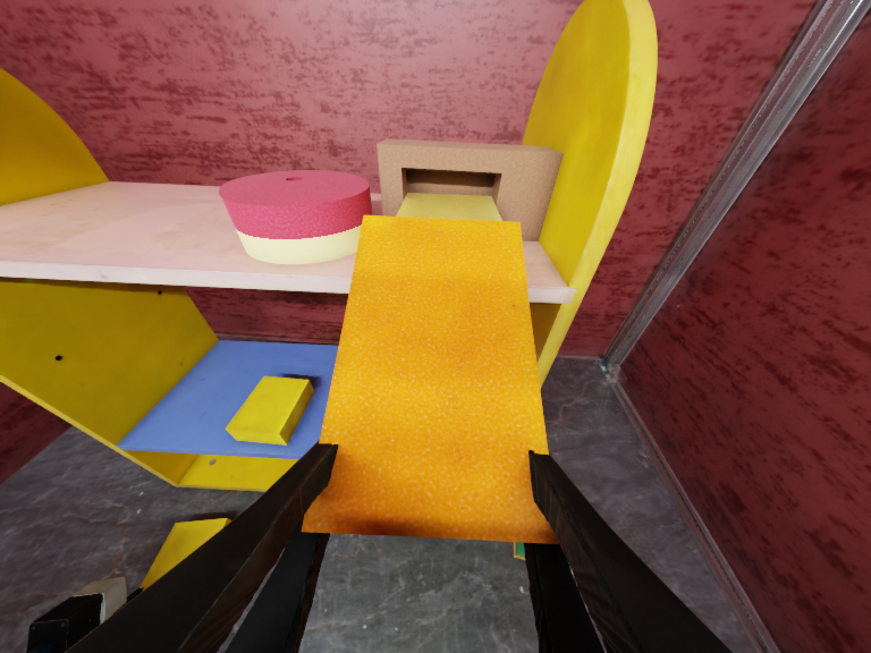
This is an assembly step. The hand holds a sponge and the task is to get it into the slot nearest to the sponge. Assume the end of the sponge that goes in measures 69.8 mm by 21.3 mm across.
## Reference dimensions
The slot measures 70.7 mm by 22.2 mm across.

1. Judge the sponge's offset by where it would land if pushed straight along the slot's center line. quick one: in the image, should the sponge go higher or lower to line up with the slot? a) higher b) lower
a
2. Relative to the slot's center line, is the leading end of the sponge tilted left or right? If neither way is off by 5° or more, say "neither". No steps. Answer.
neither
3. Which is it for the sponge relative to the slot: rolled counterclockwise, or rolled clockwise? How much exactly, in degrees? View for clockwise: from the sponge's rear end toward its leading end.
Counterclockwise, 1°
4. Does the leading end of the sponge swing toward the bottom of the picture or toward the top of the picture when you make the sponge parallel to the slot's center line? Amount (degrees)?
Down, 26°
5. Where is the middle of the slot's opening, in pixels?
(450,187)
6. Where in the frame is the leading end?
(441,235)
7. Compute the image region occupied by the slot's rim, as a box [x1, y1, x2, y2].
[401, 167, 502, 206]
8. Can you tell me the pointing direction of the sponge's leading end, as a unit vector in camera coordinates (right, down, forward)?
[0.04, -0.91, 0.40]
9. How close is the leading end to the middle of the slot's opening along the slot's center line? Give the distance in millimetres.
Hard to tell from nearly end-on: roughly 78 to 101 mm. A look from the side would help.
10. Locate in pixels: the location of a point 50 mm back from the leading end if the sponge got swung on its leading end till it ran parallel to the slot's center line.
(439,291)
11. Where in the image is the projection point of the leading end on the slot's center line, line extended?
(453,230)
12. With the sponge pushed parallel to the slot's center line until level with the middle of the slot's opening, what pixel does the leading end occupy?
(442,190)
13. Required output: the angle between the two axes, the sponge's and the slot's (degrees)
26°
